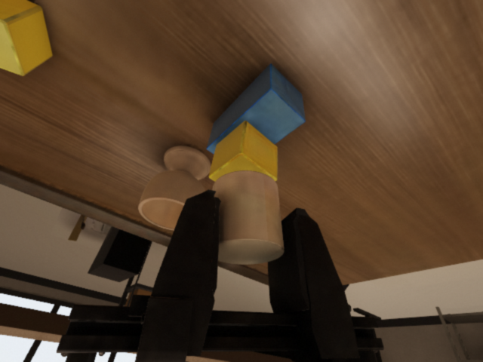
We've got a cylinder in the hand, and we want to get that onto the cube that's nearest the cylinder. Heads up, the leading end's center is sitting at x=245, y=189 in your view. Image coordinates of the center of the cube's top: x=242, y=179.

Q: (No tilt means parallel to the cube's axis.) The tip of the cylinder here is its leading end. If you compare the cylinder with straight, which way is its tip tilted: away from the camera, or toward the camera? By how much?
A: Toward the camera, 5 degrees
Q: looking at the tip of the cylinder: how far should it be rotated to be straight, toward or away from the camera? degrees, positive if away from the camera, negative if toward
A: +5°
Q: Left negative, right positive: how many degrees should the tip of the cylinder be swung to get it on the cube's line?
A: 6°
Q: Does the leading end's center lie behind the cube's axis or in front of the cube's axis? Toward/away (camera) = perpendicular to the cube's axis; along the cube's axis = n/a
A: in front
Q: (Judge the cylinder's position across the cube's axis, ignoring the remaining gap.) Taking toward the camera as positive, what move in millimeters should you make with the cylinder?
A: -17 mm
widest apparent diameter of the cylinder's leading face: 65 px
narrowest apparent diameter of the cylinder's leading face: 36 px
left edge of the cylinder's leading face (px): x=212, y=188
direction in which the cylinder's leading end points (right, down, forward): [0.00, -0.82, 0.58]
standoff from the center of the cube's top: 21 mm
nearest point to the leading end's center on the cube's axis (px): x=238, y=209
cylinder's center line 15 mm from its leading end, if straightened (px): x=242, y=217
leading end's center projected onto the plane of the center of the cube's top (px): x=248, y=158
